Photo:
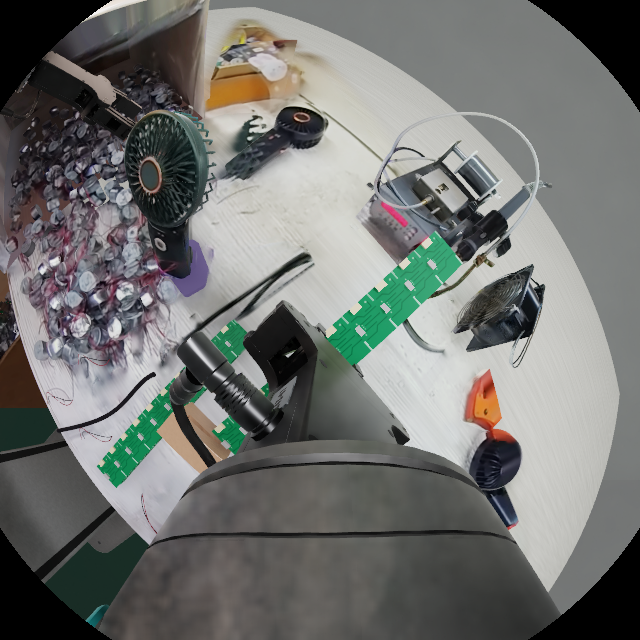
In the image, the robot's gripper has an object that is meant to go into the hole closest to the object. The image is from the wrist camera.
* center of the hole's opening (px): (203, 430)
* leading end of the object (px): (224, 445)
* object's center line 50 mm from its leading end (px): (266, 411)
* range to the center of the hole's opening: 22.2 cm
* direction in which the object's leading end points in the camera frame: [-0.74, 0.67, 0.08]
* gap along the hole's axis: 3.2 mm
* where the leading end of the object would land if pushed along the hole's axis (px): (222, 448)
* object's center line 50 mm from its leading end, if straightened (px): (265, 403)
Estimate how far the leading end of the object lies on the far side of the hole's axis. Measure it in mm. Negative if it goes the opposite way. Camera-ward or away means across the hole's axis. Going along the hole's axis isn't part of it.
+0.2
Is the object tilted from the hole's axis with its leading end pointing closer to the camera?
no
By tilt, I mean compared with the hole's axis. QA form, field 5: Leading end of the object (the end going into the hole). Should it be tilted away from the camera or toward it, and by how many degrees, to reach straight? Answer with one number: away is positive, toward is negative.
-13°
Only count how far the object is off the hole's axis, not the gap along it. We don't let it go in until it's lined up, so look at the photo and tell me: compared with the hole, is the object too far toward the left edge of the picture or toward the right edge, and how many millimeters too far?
Toward the right edge, 20.2 mm
